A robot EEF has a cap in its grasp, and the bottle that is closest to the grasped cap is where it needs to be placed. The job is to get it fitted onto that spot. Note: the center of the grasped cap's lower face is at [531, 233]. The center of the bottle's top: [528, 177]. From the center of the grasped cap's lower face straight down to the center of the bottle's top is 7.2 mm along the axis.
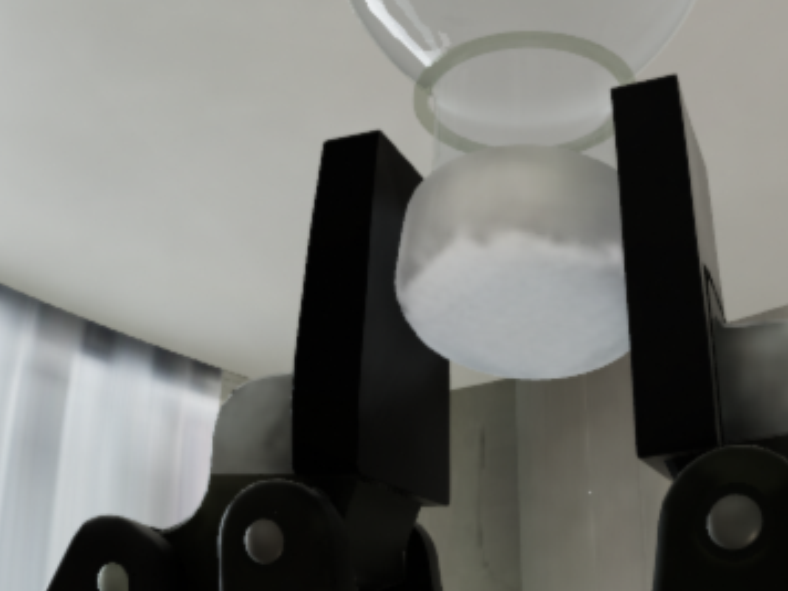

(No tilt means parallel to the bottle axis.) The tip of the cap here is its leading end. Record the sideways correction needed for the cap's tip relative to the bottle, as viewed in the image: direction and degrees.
Left, 5°

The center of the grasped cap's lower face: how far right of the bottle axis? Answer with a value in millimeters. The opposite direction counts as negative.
0

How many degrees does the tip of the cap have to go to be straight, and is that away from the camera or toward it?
16°, toward the camera

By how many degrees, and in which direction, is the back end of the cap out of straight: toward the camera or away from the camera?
16°, toward the camera
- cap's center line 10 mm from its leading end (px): [525, 303]
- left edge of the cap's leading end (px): [406, 228]
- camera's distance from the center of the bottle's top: 10.3 cm
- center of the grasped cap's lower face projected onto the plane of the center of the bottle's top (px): [529, 177]
